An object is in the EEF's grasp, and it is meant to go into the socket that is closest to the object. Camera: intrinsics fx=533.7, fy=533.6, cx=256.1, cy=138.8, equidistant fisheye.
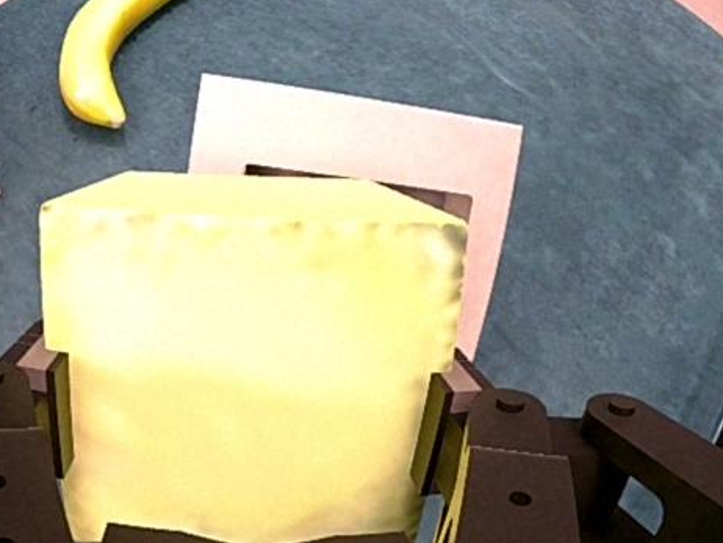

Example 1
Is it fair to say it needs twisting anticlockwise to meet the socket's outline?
No

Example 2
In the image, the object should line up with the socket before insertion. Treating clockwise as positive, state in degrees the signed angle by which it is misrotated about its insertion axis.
-6°

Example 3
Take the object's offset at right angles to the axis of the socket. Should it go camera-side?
No.

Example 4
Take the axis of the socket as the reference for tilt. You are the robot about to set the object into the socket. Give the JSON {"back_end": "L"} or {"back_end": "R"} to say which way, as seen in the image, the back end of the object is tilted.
{"back_end": "R"}

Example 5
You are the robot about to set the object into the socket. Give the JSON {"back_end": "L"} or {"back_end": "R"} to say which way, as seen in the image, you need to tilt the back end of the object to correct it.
{"back_end": "L"}

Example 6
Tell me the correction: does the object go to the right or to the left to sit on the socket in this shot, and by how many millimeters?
To the right, 29.5 millimeters

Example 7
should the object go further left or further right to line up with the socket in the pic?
further right

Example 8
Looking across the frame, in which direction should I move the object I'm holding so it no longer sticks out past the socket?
To the right.
